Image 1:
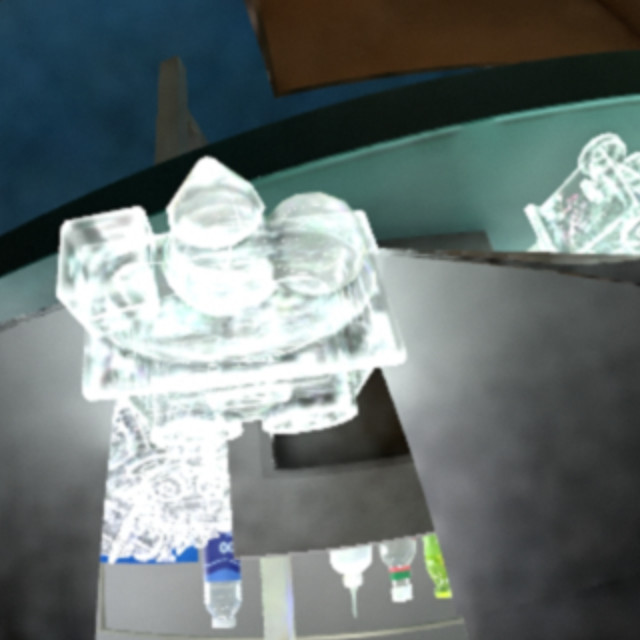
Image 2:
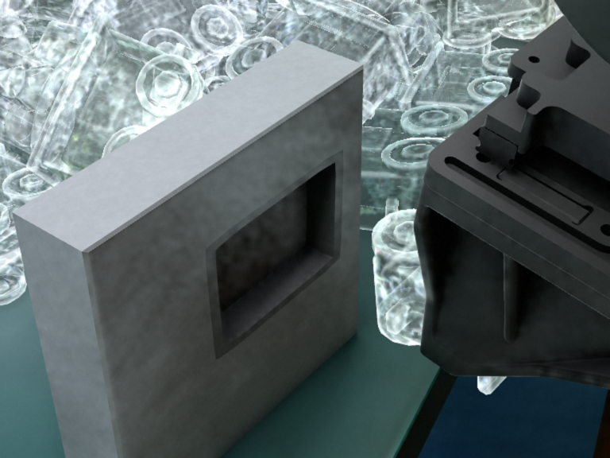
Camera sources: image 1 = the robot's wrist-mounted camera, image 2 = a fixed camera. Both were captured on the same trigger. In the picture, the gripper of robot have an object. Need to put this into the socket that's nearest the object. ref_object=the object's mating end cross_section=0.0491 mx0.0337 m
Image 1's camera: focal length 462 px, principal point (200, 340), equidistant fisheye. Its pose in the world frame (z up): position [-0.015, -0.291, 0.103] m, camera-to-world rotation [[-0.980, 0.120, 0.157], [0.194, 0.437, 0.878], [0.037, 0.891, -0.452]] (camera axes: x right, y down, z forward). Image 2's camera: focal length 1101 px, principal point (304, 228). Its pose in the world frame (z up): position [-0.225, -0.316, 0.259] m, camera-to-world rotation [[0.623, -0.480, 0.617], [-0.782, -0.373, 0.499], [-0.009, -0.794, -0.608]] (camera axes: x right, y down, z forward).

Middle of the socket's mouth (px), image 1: (352, 403)
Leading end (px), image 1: (248, 378)
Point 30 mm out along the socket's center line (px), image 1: (365, 365)
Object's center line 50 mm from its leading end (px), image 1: (223, 282)
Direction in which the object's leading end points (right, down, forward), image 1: [0.17, 0.39, 0.90]
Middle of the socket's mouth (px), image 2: (280, 253)
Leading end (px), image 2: (408, 241)
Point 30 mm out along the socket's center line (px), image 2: (364, 294)
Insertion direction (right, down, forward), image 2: [-0.78, -0.37, 0.50]
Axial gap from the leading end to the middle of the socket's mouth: 24.3 mm
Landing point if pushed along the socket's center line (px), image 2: (342, 211)
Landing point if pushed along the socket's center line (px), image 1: (255, 406)

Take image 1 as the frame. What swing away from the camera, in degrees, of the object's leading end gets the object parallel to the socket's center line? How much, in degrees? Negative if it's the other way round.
-3

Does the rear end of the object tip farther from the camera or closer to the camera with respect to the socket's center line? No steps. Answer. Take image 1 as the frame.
Closer

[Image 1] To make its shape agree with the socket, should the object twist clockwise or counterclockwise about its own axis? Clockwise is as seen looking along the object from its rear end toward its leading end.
Clockwise

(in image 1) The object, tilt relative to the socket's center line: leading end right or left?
Left

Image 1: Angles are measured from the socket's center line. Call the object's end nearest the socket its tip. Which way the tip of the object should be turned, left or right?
It should be turned to the right.
